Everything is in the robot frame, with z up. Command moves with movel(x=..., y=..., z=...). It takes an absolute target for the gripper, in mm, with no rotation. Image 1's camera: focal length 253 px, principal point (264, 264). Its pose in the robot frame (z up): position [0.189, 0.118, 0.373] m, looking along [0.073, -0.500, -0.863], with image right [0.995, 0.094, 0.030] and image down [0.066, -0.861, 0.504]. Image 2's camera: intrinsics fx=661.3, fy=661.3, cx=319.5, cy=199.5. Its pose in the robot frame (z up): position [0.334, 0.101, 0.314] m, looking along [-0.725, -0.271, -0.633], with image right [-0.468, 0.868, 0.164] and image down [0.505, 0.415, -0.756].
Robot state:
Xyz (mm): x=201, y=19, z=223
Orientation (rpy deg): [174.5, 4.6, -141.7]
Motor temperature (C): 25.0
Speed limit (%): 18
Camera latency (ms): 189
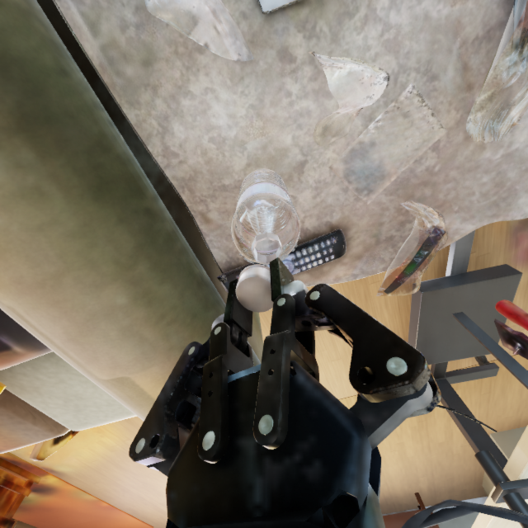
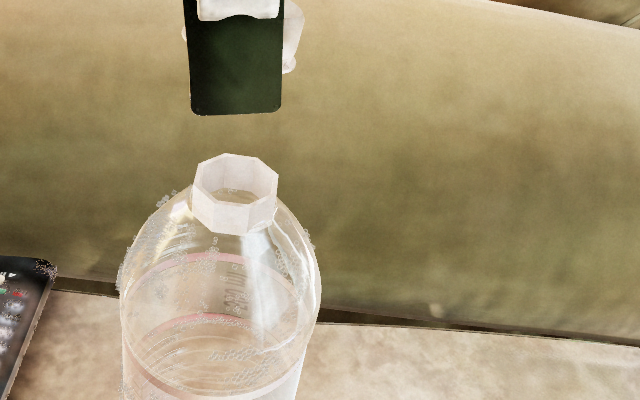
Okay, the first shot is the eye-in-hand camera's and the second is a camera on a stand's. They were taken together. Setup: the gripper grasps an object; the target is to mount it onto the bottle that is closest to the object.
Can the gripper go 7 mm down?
movel(x=201, y=19, z=216)
